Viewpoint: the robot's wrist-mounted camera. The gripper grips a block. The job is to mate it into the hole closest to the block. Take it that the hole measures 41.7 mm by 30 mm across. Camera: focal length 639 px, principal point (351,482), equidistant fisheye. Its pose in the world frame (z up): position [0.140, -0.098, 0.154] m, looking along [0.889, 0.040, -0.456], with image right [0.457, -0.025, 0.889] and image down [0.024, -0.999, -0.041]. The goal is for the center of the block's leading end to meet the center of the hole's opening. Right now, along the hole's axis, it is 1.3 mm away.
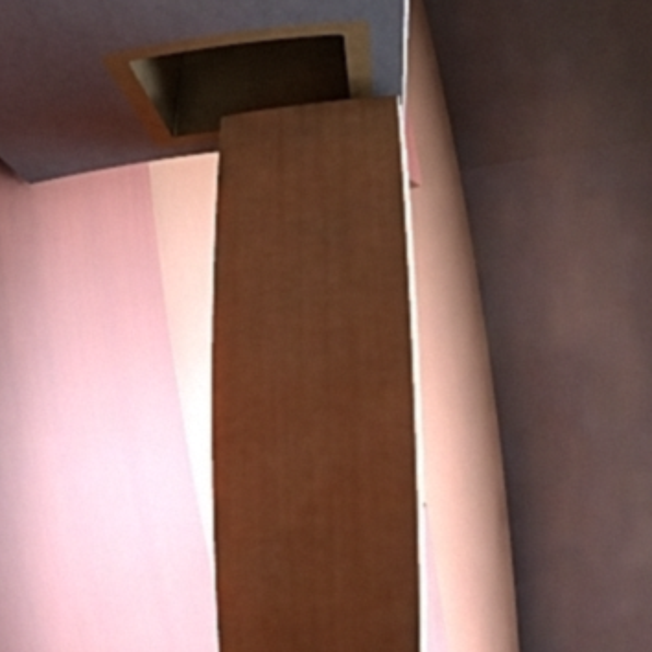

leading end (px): (318,134)
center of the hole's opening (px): (247,88)
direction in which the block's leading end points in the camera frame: [-0.03, -1.00, 0.03]
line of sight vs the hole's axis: 52.4°
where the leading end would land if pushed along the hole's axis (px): (318,130)
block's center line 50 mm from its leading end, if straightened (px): (321,339)
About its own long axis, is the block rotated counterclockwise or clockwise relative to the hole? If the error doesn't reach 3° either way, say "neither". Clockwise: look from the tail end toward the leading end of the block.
counterclockwise
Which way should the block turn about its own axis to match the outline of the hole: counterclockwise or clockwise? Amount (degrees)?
clockwise, 4.6°
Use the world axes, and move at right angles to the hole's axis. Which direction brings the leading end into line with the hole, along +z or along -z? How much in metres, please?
-z, 0.004 m
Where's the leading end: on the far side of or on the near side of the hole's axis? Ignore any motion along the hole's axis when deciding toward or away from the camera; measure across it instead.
far side
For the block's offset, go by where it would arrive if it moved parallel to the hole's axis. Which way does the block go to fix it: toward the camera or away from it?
Toward the camera, 16 mm.
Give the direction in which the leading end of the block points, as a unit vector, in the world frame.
[-0.01, 1.00, 0.00]
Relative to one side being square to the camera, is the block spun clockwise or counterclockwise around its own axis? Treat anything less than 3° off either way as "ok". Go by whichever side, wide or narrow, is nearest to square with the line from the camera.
counterclockwise
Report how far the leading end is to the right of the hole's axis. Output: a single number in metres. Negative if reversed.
0.016
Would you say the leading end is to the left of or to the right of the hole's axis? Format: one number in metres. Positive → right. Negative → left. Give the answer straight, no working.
0.016
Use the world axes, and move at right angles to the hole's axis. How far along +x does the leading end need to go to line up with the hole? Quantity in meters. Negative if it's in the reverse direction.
-0.022
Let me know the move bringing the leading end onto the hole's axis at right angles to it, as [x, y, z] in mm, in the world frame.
[-22.2, 0.0, -4.2]
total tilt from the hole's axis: 0.4°
